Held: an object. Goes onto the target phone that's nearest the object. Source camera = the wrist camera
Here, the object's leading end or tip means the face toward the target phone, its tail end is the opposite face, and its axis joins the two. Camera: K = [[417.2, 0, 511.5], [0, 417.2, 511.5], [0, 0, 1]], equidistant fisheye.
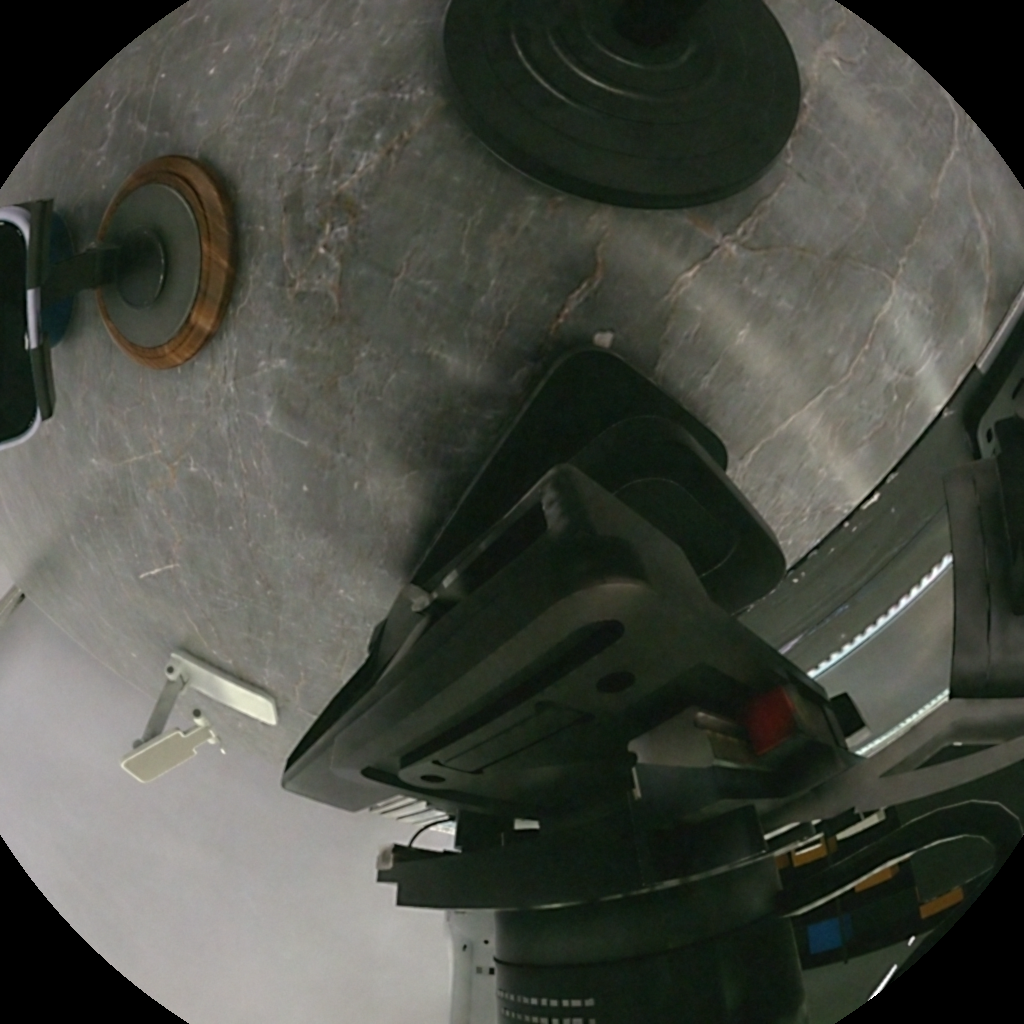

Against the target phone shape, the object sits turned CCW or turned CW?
CW
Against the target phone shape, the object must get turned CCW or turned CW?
CCW
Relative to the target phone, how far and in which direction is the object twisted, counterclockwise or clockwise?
It's twisted 7° clockwise.
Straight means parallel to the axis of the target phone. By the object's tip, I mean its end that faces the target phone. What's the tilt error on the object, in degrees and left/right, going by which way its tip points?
3° right
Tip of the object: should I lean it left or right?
Left.
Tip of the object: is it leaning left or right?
Right.
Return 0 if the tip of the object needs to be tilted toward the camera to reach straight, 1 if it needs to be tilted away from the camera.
1
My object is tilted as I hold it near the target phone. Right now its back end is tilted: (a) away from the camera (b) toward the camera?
a
